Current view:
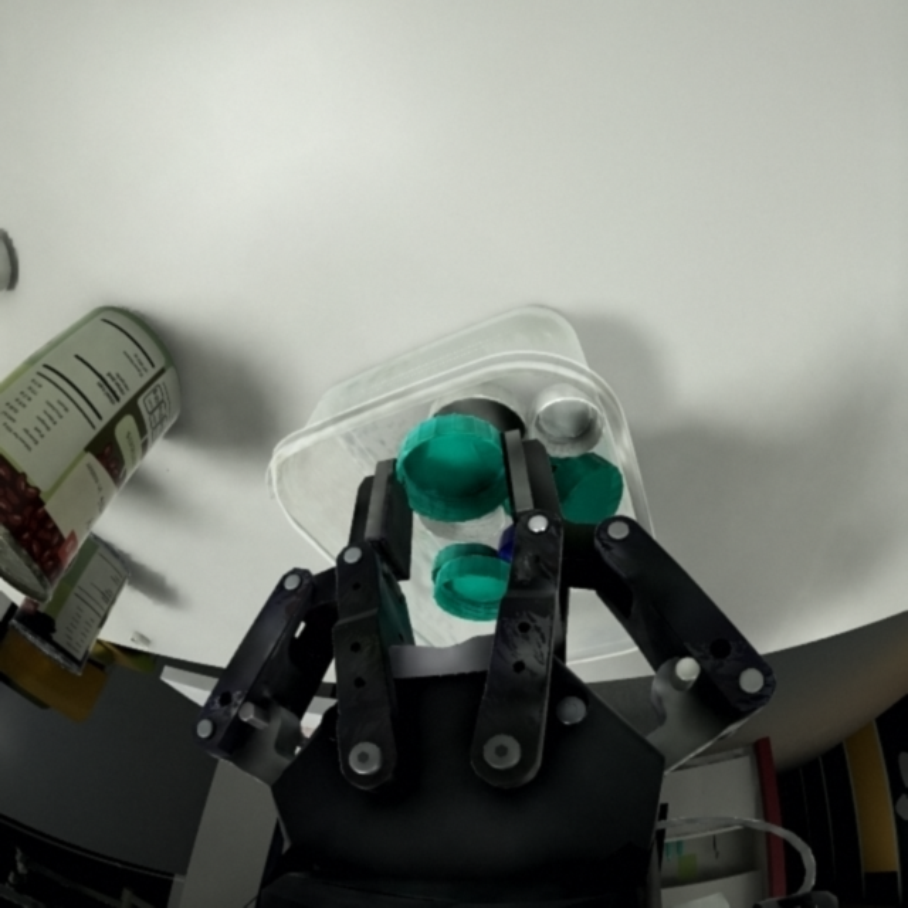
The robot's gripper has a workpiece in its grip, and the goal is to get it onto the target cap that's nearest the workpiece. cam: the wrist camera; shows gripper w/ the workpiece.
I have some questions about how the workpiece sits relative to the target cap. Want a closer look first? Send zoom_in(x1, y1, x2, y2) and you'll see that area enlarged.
zoom_in(350, 340, 580, 570)
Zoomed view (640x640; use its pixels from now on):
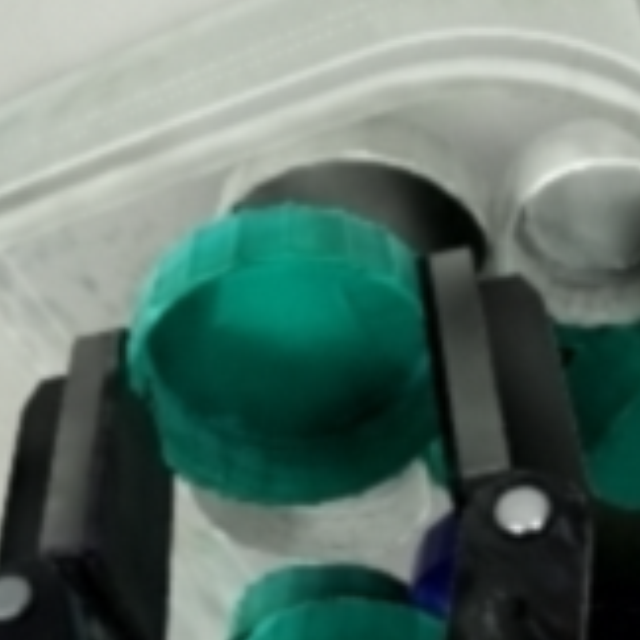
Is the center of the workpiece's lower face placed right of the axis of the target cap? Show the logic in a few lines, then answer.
Leading end at (290, 328), target cap at (353, 280)
Gap along the axis ≈ 10.5 mm
Pushed straight on, it lands at (298, 277)
Its miss has a component of 54.7 px left
Scale that way ≈ 7.52 px/mm
Offset = 54.7 / 7.52 = 7.3 mm
=> No
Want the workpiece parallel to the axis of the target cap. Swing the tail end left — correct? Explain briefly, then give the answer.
Leading end at (290, 328)
10 mm back along its center line: (291, 382)
If it were straight, that would be at (282, 382)
The difference has a component of 8.9 px right
At about 8.28 px/mm, that's 8.9 / 8.28 = 1.1 mm
Its tail end leans asin(1.1 / 10) = 6° that way, so its leading end points left
=> Yes
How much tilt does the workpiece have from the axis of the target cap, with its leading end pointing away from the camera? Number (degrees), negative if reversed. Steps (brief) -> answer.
If it were straight, the workpiece would be seen about 41° from end-on
It's seen about 40° from end-on
Its tail end leans 41 - 40 = 1° toward the camera, so its leading end points away from the camera
=> 1
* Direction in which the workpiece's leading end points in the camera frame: [-0.01, -0.63, 0.77]
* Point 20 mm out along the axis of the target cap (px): (342, 384)
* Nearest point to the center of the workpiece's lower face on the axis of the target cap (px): (347, 332)
